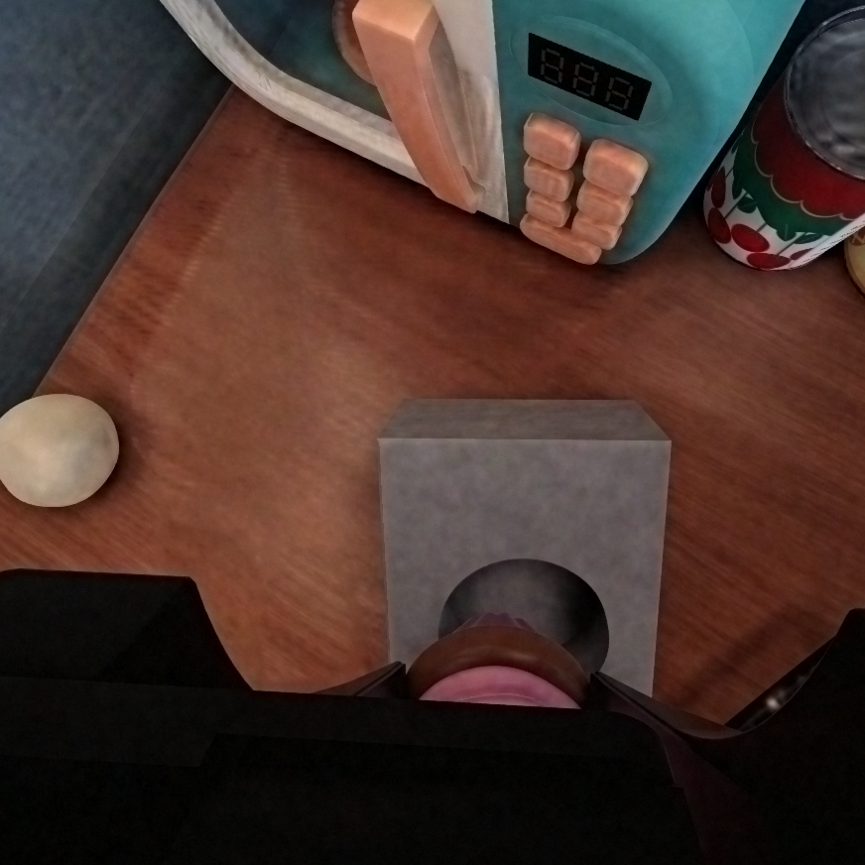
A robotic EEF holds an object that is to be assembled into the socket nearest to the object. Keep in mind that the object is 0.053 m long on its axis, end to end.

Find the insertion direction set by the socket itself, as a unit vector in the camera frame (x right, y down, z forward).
[0.04, -0.21, 0.98]
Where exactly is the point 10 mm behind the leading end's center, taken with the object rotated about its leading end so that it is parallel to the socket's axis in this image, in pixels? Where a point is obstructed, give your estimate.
(496, 674)
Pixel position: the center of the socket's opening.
(523, 635)
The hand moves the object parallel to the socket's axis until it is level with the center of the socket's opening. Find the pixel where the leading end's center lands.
(496, 634)
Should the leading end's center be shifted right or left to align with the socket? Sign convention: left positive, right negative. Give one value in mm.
-8.4
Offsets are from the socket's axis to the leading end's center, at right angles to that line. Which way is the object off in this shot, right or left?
It's off to the left.
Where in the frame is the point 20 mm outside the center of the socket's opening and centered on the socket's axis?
(526, 687)
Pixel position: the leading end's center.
(496, 648)
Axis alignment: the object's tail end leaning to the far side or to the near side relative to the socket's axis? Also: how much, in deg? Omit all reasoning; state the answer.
0.7 deg to the far side
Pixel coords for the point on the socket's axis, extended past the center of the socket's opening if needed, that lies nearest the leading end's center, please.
(524, 649)
